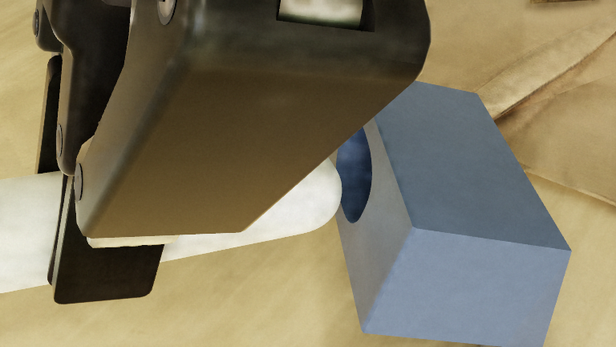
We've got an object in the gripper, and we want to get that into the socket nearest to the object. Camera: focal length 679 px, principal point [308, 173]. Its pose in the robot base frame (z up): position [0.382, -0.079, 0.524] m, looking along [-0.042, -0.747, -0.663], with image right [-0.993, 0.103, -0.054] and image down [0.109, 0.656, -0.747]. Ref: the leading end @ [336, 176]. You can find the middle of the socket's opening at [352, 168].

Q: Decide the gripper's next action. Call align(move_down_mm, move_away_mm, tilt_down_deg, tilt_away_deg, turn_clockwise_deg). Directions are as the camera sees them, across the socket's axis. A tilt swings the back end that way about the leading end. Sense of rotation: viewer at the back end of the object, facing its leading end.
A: align(-2.8, 1.0, -18, 5, 0)
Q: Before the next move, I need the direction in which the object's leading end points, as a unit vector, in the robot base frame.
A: [-0.95, -0.26, -0.15]
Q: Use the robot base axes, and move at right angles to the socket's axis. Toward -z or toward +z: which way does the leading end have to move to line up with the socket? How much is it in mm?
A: +z, 2 mm
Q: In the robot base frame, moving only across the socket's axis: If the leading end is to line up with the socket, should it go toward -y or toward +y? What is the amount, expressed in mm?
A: -y, 3 mm
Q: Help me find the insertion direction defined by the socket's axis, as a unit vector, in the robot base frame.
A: [-0.94, 0.00, -0.34]
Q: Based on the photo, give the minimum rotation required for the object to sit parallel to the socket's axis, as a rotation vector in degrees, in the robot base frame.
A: [5, -11, -14]
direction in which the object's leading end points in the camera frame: [0.93, -0.16, 0.33]
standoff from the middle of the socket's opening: 5 mm
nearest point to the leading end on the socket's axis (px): [336, 165]
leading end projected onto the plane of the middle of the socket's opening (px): [352, 179]
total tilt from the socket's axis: 19 deg
